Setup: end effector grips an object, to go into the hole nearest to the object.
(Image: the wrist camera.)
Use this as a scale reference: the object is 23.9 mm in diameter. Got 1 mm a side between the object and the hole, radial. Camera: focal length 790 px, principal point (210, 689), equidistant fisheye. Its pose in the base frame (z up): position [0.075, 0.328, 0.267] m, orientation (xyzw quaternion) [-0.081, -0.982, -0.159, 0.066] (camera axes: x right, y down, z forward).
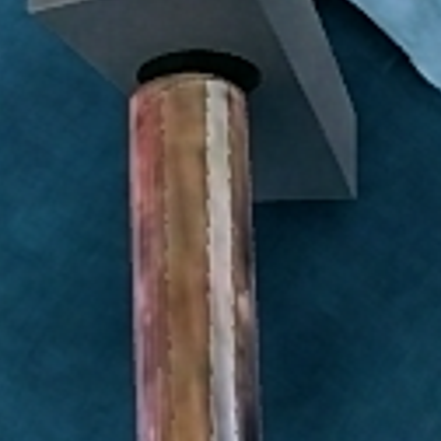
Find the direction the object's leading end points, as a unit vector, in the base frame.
[-0.12, -0.99, -0.09]
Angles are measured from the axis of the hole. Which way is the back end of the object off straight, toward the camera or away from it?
Toward the camera, by 4.9°.
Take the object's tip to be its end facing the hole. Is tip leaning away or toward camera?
away
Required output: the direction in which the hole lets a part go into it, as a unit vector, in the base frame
[-0.16, -0.99, 0.00]
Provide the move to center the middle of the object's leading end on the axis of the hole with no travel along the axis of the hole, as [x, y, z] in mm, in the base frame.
[-2.3, 0.4, 0.7]
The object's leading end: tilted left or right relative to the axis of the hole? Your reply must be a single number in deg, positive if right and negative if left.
-3.1
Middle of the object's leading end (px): (187, 96)
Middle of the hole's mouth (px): (199, 77)
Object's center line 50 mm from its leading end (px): (195, 311)
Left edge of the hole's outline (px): (136, 76)
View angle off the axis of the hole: 63.1 degrees
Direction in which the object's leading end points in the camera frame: [-0.04, -0.97, -0.22]
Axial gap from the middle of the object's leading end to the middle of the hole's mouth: 4.7 mm
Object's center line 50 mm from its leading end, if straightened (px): (181, 315)
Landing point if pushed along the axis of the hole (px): (187, 77)
